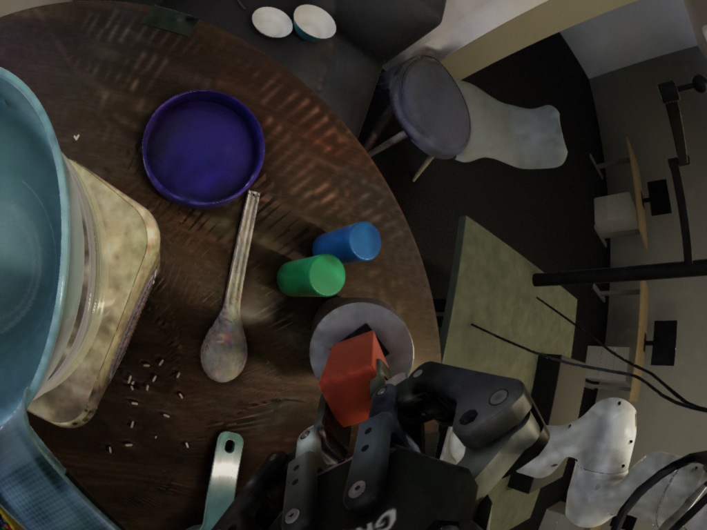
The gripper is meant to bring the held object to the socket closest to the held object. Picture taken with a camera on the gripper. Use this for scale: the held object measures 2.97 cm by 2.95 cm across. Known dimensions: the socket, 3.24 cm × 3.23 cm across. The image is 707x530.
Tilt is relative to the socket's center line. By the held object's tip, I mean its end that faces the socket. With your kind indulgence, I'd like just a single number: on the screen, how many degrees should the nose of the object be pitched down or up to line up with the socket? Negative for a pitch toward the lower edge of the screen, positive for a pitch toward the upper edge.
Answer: -7°
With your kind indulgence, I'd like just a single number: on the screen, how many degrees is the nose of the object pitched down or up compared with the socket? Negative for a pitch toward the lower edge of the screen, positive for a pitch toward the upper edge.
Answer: +7°
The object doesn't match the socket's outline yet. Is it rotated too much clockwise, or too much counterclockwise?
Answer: It's rotated too much clockwise.
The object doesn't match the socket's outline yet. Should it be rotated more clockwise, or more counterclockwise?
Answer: It should be rotated more counterclockwise.
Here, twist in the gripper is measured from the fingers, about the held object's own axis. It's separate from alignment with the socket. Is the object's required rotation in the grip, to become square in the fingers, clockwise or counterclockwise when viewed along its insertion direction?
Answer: Counterclockwise
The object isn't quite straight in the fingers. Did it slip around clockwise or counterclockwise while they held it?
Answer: It slipped around clockwise, 14 degrees.
